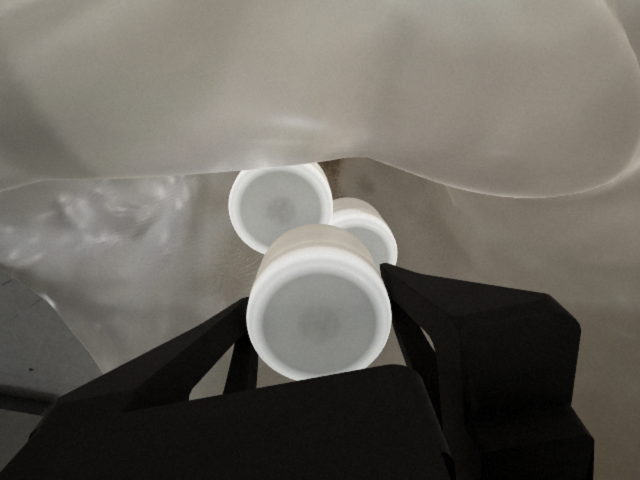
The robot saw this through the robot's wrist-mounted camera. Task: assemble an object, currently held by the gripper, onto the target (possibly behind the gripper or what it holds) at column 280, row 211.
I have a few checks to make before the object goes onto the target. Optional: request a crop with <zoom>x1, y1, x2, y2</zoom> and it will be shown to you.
<zoom>180, 70, 460, 350</zoom>
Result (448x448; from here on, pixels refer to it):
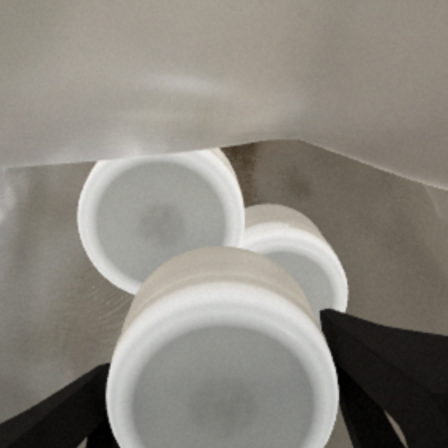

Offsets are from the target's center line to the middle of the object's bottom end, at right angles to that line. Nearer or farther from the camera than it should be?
farther

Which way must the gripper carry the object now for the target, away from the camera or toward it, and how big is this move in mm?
Toward the camera, 25 mm.

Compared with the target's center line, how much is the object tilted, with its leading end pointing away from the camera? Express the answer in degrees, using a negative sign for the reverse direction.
4

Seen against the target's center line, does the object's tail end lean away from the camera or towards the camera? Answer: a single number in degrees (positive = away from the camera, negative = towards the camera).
-4

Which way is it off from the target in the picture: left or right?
Right

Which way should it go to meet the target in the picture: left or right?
Left

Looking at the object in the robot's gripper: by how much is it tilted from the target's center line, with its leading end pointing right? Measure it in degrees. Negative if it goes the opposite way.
1
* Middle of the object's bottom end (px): (220, 337)
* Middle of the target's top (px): (160, 226)
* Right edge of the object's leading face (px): (313, 340)
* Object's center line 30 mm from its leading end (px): (222, 388)
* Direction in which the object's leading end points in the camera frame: [-0.03, -0.29, 0.96]
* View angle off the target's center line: 17 degrees
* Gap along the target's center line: 24 mm
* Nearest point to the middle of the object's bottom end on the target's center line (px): (154, 252)
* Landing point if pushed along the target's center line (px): (217, 301)
